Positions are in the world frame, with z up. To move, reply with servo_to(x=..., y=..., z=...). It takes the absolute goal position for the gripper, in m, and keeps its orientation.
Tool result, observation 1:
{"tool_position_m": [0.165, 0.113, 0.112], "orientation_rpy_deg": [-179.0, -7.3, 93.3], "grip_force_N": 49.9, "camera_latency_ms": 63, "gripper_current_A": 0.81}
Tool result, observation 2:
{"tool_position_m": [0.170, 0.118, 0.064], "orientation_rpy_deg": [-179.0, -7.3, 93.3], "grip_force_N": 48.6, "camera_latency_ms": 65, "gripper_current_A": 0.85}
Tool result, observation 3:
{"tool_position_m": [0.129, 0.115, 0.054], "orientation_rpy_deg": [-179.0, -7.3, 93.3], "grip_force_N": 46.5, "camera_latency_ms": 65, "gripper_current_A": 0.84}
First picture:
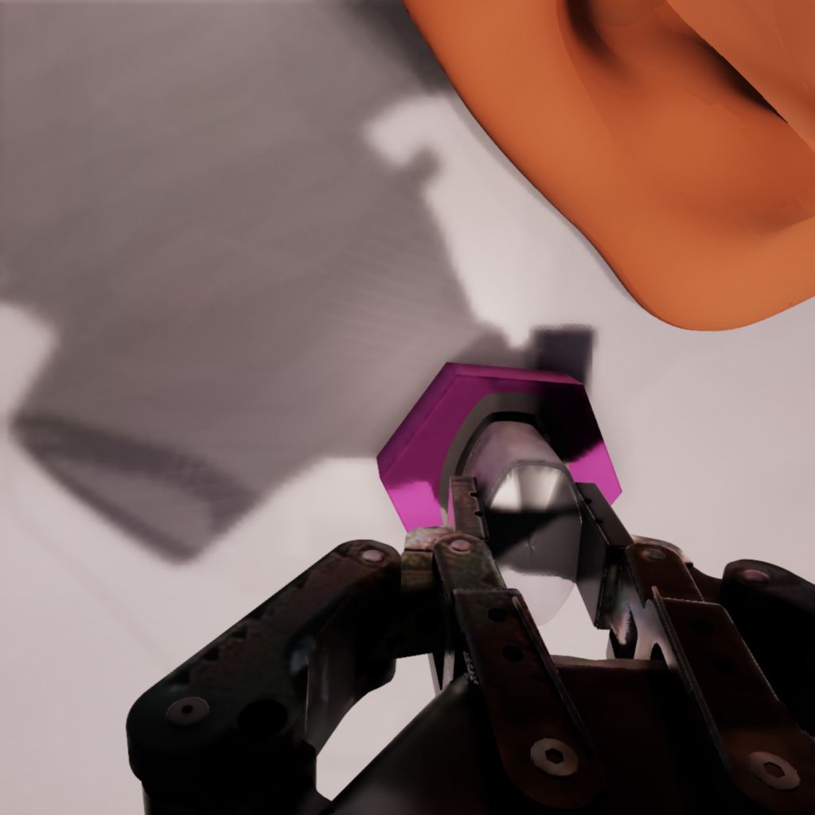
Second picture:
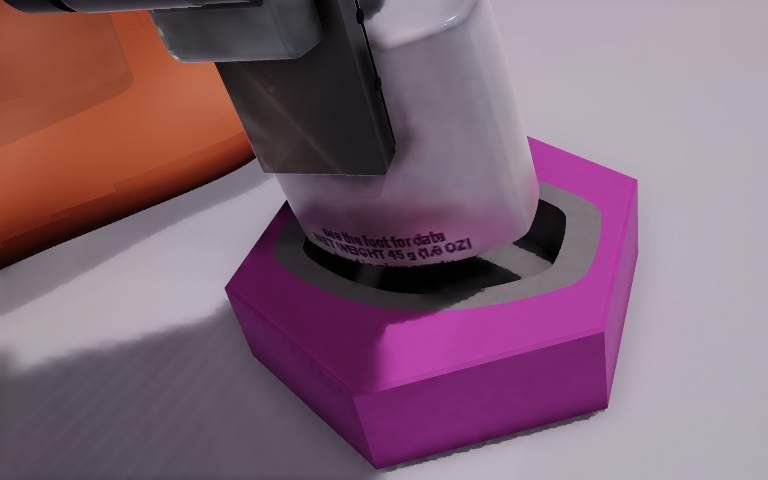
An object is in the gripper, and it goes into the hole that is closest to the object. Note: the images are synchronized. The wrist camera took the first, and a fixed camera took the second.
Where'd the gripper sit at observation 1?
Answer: [0.165, 0.113, 0.112]
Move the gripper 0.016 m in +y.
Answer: servo_to(x=0.129, y=0.131, z=0.054)
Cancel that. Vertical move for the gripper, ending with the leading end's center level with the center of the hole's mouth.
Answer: servo_to(x=0.129, y=0.115, z=0.047)
